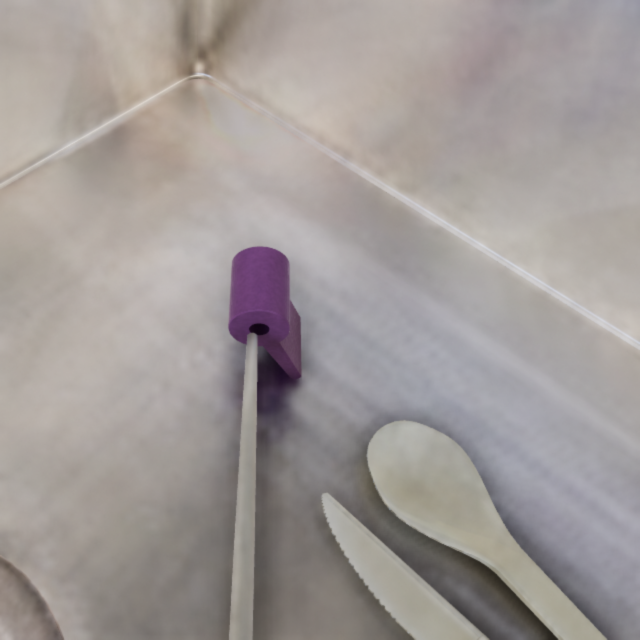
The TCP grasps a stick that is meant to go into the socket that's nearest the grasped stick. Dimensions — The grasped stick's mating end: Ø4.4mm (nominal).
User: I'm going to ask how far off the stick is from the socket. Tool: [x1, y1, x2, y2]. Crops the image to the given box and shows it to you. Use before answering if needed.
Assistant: [210, 290, 310, 390]
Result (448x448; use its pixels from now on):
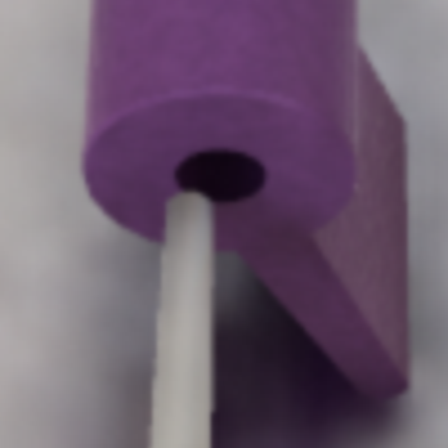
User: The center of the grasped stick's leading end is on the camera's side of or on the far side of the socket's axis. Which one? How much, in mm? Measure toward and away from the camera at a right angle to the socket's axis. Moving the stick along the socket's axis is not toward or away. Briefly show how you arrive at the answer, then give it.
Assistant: Leading end at (189, 200), socket at (220, 176)
Gap along the axis ≈ 1.1 mm
Pushed straight in, it lands at (190, 189)
Its miss has a component of 13.7 px away from the camera
Scale that way ≈ 7.44 px/mm
Offset = 13.7 / 7.44 = 1.8 mm
So: Far side, 1.8 mm
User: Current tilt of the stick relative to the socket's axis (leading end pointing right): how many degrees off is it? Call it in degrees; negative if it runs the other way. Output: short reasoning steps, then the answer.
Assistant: Leading end at (189, 200)
10 mm back along its center line: (186, 302)
If it were straight, that would be at (186, 309)
The difference has a component of 0.5 px left
At about 13.36 px/mm, that's 0.5 / 13.36 = 0.0 mm
Its rear end leans asin(0.0 / 10) = 0° that way
So: 0
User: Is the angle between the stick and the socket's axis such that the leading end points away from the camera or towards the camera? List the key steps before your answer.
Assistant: If it were straight, the stick would be seen about 55° from end-on
It's seen about 50° from end-on
Its rear end leans 55 - 50 = 5° towards the camera, so its leading end points away from the camera
So: Away
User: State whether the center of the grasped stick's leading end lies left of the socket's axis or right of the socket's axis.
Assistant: Left
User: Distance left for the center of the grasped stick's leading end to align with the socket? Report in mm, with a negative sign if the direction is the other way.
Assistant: -2.3
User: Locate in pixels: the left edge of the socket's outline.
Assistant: (174, 175)
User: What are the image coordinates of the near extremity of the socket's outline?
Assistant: (221, 149)
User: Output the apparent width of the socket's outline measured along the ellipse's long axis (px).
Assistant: 92 px
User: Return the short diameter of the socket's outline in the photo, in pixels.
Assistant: 53 px
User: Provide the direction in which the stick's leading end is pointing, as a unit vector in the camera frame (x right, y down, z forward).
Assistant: [-0.03, -0.75, 0.66]
